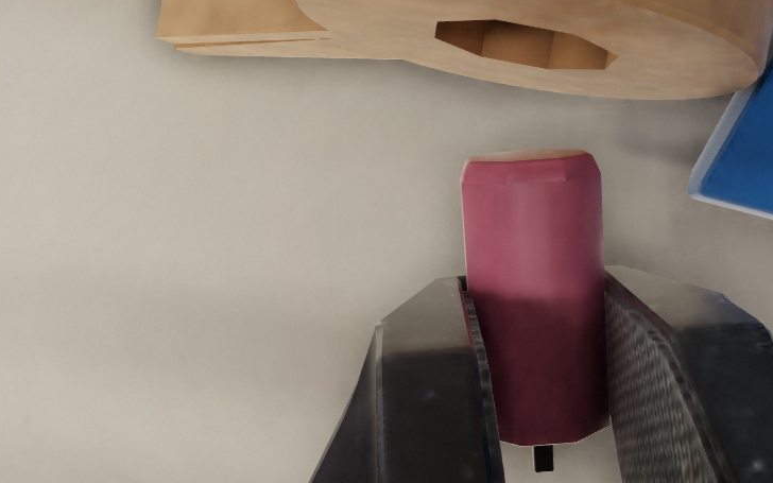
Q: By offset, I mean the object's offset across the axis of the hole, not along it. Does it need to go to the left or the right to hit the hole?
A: left

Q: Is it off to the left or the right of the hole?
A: right

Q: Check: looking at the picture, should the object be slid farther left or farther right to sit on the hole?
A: Farther left

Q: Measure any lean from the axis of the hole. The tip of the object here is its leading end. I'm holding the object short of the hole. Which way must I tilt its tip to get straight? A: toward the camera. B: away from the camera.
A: B

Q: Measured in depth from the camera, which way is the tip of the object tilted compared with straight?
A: Toward the camera

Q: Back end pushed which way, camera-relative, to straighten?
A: Toward the camera.

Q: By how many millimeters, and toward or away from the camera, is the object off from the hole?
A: 6.9 mm away from the camera.

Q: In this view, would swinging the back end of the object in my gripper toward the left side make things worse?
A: No

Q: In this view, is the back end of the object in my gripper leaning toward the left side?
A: No

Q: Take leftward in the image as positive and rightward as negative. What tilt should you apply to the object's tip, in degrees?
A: -13°
